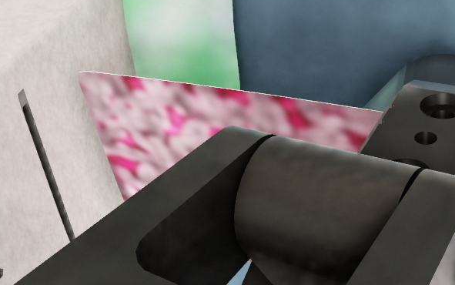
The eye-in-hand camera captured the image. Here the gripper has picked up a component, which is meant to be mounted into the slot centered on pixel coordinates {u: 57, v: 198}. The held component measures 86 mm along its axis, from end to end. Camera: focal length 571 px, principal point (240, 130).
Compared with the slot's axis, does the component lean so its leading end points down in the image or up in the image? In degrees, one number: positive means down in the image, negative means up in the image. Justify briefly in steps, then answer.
Leading end at (108, 159)
10 mm back along its center line: (139, 166)
If it were straight, that would be at (142, 166)
The difference has a component of 0.9 px down in the image
At about 3.85 px/mm, that's 0.9 / 3.85 = 0.2 mm
Its tail end leans asin(0.2 / 10) = 1° that way, so its leading end points up in the image
Answer: -1
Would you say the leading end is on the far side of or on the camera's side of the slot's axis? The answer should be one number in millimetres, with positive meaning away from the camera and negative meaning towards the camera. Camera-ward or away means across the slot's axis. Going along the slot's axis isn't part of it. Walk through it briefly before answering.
Leading end at (108, 159), slot at (57, 198)
Gap along the axis ≈ 5.4 mm
Pushed straight in, it lands at (90, 155)
Its miss has a component of 21.8 px away from the camera
Scale that way ≈ 2.02 px/mm
Offset = 21.8 / 2.02 = 10.8 mm
Answer: 10.8
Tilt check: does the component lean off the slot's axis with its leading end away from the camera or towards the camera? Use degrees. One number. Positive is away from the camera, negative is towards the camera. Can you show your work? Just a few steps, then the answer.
If it were straight, the component would be seen about 62° from end-on
It's seen about 53° from end-on
Its tail end leans 62 - 53 = 9° towards the camera, so its leading end points away from the camera
Answer: 9
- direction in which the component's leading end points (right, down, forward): [-0.89, -0.16, 0.42]
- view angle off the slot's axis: 59 degrees
